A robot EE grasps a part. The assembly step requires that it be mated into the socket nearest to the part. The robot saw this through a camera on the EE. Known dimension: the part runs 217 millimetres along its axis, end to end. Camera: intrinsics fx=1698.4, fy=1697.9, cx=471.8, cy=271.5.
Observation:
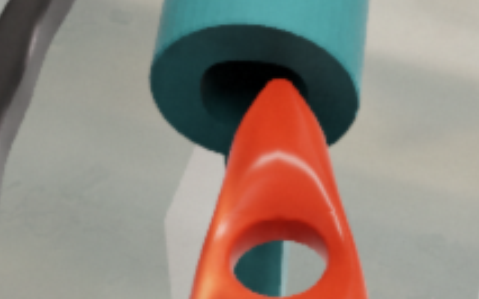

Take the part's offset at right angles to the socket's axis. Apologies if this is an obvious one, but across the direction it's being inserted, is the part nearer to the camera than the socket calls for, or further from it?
nearer
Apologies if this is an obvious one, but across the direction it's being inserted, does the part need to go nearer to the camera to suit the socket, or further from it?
further
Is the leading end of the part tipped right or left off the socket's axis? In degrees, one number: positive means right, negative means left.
-5
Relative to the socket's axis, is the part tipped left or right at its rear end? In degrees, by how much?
5° right
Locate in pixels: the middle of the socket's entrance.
[254, 96]
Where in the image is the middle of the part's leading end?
[280, 88]
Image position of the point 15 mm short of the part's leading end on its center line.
[279, 186]
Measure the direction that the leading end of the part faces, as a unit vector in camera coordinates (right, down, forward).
[-0.06, -0.81, 0.58]
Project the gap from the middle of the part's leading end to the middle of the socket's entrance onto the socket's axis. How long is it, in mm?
1 mm
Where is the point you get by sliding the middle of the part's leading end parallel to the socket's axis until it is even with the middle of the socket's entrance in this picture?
[280, 84]
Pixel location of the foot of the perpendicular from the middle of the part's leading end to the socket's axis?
[254, 99]
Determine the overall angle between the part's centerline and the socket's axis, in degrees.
5
